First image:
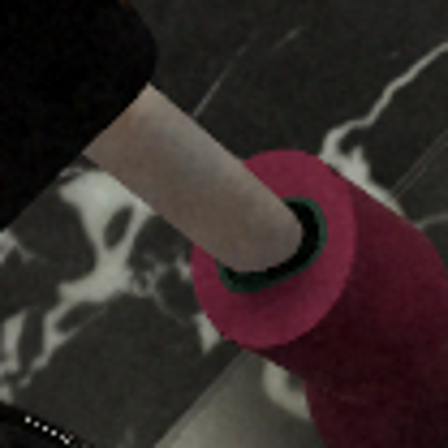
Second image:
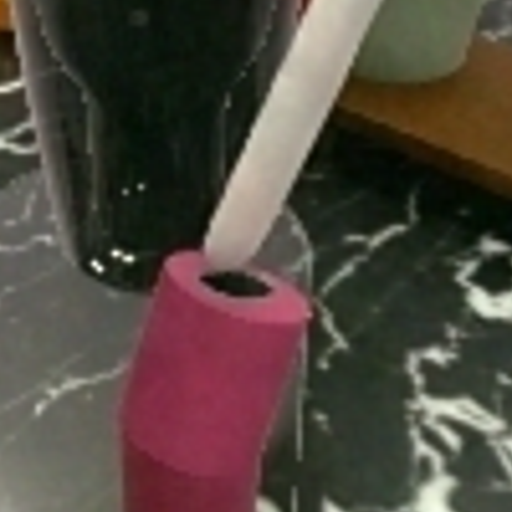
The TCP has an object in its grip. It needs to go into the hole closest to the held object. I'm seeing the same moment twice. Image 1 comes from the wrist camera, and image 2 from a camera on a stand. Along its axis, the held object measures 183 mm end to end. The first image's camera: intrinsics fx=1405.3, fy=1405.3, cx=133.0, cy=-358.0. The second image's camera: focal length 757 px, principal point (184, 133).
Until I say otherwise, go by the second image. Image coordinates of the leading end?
(221, 266)
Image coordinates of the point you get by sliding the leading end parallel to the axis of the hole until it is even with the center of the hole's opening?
(217, 277)
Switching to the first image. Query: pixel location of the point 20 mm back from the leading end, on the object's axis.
(202, 191)
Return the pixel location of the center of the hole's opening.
(270, 244)
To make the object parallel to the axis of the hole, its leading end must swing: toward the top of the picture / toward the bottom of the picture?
Up
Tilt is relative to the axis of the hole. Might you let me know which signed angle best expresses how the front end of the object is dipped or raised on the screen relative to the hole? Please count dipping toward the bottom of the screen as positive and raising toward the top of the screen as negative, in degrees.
+6°
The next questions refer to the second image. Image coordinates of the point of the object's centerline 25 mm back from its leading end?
(276, 149)
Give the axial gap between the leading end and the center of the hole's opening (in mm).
2.3
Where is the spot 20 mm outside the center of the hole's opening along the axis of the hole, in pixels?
(270, 185)
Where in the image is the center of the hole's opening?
(237, 284)
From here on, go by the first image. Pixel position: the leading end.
(278, 256)
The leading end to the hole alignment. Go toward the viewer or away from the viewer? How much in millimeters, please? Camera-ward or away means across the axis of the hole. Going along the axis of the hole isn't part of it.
3.9 mm away
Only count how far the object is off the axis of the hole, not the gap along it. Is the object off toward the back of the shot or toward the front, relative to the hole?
Toward the front
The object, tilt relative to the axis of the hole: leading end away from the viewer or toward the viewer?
Toward
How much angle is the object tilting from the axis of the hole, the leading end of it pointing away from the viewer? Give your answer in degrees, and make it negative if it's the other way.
-6
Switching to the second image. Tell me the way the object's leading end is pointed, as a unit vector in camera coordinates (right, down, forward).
[-0.38, 0.89, 0.25]
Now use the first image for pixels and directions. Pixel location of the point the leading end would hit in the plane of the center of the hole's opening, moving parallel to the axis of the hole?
(286, 261)
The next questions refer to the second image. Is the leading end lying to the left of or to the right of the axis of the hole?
Left
